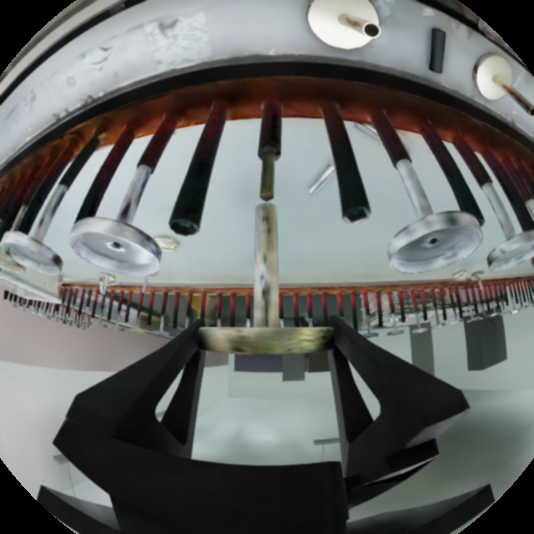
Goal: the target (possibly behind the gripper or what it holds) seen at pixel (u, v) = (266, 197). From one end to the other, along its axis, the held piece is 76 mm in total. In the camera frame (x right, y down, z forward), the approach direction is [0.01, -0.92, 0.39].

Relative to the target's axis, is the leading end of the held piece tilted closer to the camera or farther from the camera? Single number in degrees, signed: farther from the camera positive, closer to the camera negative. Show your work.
If it were straight, the held piece would be seen about 53° from end-on
It's seen about 58° from end-on
Its rear end leans 58 - 53 = 5° farther from the camera, so its leading end points closer to the camera
Answer: -5
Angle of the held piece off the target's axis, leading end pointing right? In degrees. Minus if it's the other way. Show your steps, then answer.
Leading end at (266,208)
50 mm back along its center line: (266,296)
If it were straight, that would be at (265,293)
The difference has a component of 1.2 px right
At about 2.06 px/mm, that's 1.2 / 2.06 = 0.6 mm
Its rear end leans asin(0.6 / 50) = 1° that way, so its leading end points left
Answer: -1
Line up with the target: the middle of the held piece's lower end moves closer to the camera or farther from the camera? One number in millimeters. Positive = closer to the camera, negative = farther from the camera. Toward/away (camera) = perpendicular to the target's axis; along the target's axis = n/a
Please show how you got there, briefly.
Leading end at (266,208), target at (266,197)
Gap along the axis ≈ 6.2 mm
Pushed straight on, it lands at (266,200)
Its miss has a component of 3.0 px farther from the camera
Scale that way ≈ 1.09 px/mm
Offset = 3.0 / 1.09 = 2.8 mm
Answer: +2.8
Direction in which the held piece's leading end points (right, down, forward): [0.00, -0.96, 0.29]
